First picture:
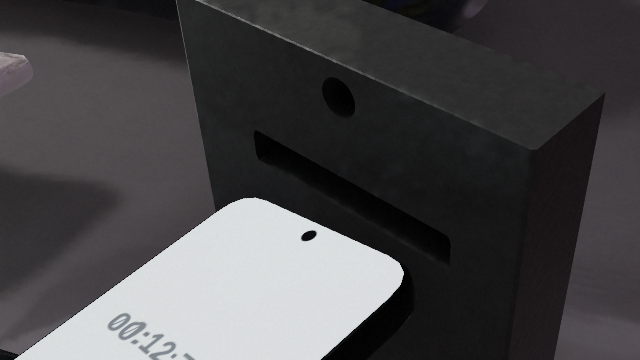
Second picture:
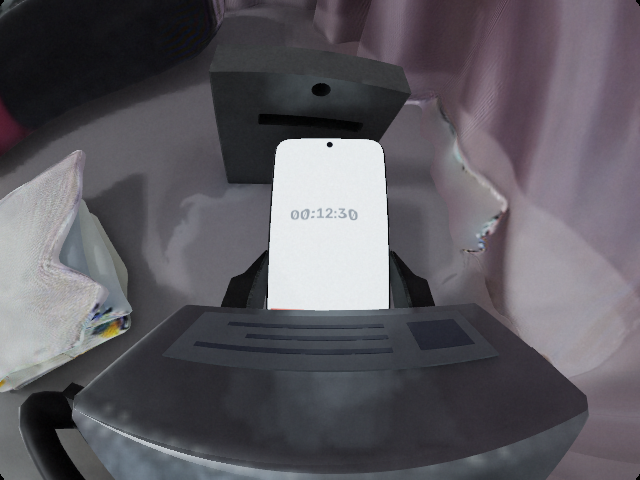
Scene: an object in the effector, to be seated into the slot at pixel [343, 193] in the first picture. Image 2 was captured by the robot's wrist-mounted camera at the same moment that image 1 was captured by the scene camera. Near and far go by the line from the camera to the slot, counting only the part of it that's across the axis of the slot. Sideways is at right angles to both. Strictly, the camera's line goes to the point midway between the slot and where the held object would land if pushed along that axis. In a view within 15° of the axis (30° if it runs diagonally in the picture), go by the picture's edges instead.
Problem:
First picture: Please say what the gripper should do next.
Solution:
Swing the object's tail end 6° towards the camera, pivoting on its leading end. Turn it 14° clockwise, as seen from its tail end. Move the object 7.1 mm up in the image and 8.9 mm away from the camera. Then guide it straight in.
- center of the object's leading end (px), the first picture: [331, 236]
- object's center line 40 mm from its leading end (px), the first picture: [209, 335]
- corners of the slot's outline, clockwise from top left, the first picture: [252, 128], [451, 237], [449, 270], [256, 158]
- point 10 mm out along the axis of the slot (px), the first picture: [318, 212]
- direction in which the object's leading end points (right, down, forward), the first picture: [0.72, -0.55, 0.44]
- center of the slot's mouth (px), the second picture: [311, 122]
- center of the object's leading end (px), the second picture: [329, 140]
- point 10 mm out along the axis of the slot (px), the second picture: [311, 133]
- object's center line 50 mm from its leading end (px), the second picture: [329, 213]
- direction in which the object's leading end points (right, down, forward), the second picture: [0.02, -0.98, 0.18]
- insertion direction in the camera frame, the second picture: [-0.05, -0.96, 0.27]
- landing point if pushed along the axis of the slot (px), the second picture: [328, 121]
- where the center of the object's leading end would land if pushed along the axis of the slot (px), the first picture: [373, 204]
